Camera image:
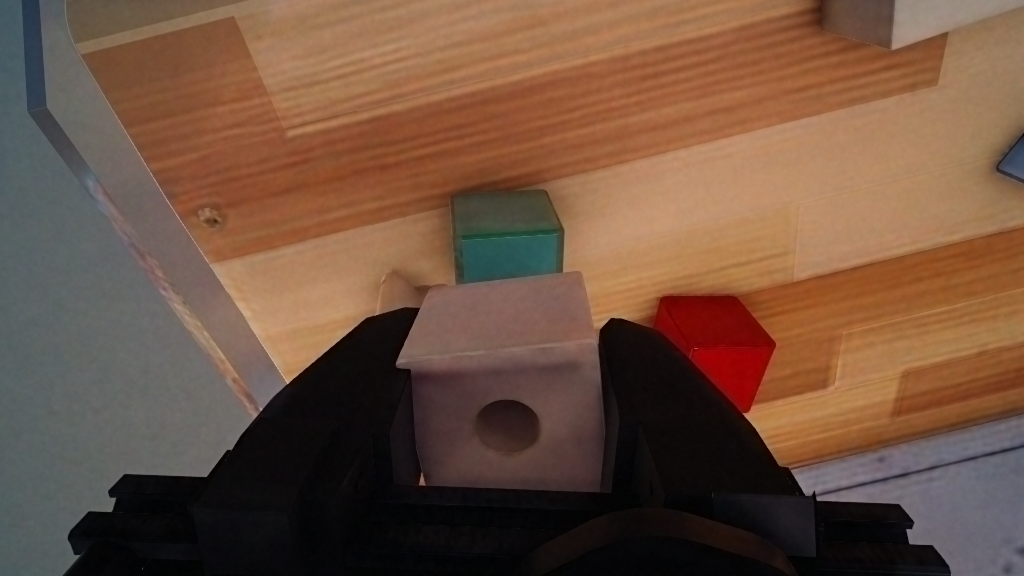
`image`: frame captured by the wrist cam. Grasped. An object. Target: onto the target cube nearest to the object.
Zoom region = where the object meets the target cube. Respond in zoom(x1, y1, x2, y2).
zoom(250, 80, 720, 550)
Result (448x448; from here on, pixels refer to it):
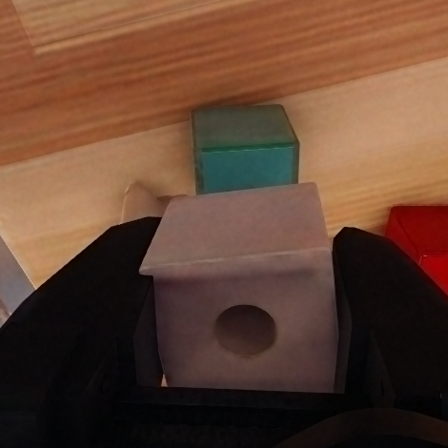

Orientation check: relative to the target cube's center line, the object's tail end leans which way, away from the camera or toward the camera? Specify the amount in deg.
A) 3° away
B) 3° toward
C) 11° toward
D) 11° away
C

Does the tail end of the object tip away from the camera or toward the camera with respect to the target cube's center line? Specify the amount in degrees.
11° toward

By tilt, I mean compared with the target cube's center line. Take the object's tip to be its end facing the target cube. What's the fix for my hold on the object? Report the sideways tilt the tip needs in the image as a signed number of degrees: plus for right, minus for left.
-7°

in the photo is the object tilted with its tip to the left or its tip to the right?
right

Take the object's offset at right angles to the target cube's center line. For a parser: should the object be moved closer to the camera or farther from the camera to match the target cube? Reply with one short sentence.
It should be moved farther from the camera.

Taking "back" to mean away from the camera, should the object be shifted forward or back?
back

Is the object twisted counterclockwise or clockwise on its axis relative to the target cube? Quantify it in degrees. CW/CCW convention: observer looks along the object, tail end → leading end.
7° counterclockwise

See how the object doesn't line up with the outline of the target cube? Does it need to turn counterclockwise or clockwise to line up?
clockwise

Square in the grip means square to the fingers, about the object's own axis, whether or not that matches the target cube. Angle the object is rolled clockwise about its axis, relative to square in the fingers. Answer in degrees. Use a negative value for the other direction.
-9

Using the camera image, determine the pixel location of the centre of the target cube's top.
[248, 193]

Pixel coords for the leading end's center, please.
[251, 251]

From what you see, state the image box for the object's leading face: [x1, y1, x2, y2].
[168, 179, 328, 314]

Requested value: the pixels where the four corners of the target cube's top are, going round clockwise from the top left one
[193, 150], [300, 143], [296, 231], [200, 239]

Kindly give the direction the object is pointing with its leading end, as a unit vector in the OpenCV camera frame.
[0.04, -0.40, 0.92]

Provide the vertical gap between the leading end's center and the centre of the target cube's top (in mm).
38.2

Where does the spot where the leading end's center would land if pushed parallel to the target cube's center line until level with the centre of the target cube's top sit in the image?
[234, 164]

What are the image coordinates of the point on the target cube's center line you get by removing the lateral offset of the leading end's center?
[268, 283]

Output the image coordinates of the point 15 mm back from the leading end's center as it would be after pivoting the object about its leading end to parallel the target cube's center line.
[261, 300]

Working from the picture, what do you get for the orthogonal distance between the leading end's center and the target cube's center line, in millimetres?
10.2
